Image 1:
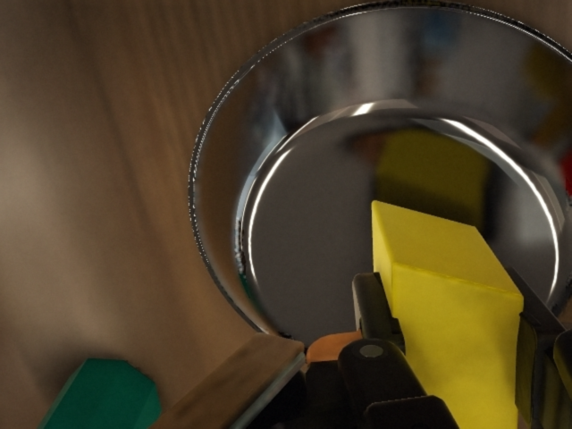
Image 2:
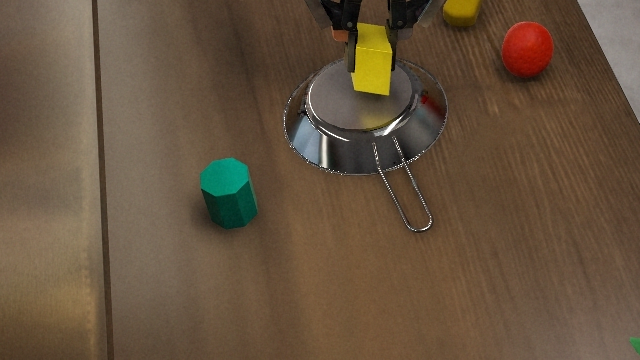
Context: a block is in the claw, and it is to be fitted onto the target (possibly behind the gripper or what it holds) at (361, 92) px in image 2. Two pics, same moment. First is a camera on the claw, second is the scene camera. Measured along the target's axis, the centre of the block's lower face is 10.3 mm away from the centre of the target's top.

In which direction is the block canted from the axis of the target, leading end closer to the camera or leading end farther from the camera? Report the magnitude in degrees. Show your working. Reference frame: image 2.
If it were straight, the block would be seen about 46° from end-on
It's seen about 57° from end-on
Its back end leans 57 - 46 = 11° farther from the camera, so its leading end points closer to the camera
Answer: closer, 11°

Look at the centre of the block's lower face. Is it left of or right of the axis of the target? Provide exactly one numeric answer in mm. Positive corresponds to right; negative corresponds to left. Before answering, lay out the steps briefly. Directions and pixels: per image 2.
Leading end at x=368, y=79, target at x=361, y=92
Gap along the axis ≈ 10.3 mm
Pushed straight on, it lands at x=369, y=88
Its miss has a component of 8.6 px right
Scale that way ≈ 1.23 px/mm
Offset = 8.6 / 1.23 = 7.0 mm
Answer: 7.0

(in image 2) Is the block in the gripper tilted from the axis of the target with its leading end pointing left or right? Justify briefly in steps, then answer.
Leading end at x=368, y=79
30 mm back along its center line: x=370, y=47
If it were straight, that would be at x=364, y=52
The difference has a component of 6.6 px right
At about 1.27 px/mm, that's 6.6 / 1.27 = 5.2 mm
Its back end leans asin(5.2 / 30) = 10° that way, so its leading end points left
Answer: left

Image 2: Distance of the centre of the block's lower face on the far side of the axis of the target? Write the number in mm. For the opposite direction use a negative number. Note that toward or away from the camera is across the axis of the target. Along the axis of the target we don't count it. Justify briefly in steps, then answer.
Image 2: leading end at x=368, y=79, target at x=361, y=92
Image 1: leading end at x=424, y=282, target at x=398, y=266
Let g be the gap along the axis, d the offset away from image 2's camera, and s the offset to the right in image 2
s ≈ 7.0 mm
In image 2 it looks 9.0 mm out along the axis: 0.71 g + 0.7 d = 9.0
In image 1 it looks 3.5 mm out along the axis: 0.57 g - 0.82 d - 0.03 s = 3.5
Solving: g = 10.2 mm, d = 2.5 mm
Answer: 2.5
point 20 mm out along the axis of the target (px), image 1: x=395, y=310
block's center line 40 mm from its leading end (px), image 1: x=457, y=363
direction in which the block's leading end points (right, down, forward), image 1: [0.02, -0.34, 0.94]
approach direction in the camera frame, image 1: [0.18, -0.50, 0.85]
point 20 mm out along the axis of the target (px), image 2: x=359, y=74
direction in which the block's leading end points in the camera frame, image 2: [-0.03, 0.79, 0.62]
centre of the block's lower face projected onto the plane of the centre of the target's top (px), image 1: x=424, y=260

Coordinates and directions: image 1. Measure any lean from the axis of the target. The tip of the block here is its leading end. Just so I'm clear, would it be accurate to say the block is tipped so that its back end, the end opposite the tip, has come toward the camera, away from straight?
Yes

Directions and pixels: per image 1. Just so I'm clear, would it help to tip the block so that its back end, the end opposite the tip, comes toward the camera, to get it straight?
No
